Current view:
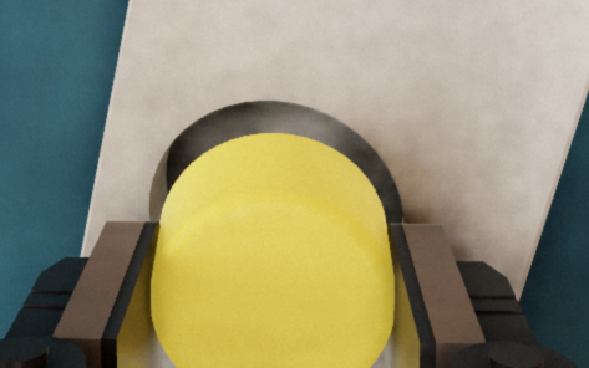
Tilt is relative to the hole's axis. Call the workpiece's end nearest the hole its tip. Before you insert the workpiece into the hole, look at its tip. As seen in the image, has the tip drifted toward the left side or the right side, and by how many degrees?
The left side, 7.8 degrees
